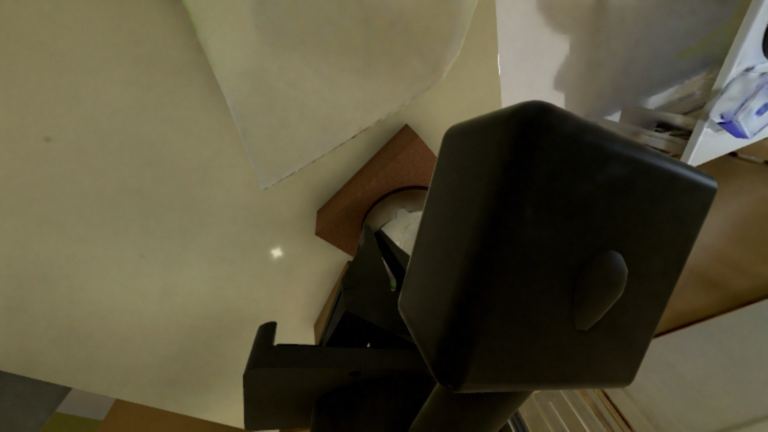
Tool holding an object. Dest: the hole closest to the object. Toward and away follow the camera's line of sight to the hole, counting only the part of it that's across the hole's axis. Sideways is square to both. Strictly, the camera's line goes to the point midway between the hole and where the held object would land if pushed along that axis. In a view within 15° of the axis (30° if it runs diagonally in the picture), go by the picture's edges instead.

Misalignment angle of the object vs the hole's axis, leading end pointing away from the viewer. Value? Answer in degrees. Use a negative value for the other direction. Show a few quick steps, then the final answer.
If it were straight, the object would be seen about 42° from end-on
It's seen about 40° from end-on
Its rear end leans 42 - 40 = 2° toward the viewer, so its leading end points away from the viewer
Answer: 2
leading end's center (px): (408, 231)
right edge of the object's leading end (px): (453, 213)
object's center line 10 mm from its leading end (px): (411, 238)
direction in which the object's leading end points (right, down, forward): [-0.14, -0.55, 0.83]
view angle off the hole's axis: 42 deg
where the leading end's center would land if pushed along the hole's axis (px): (407, 227)
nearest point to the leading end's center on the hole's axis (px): (409, 231)
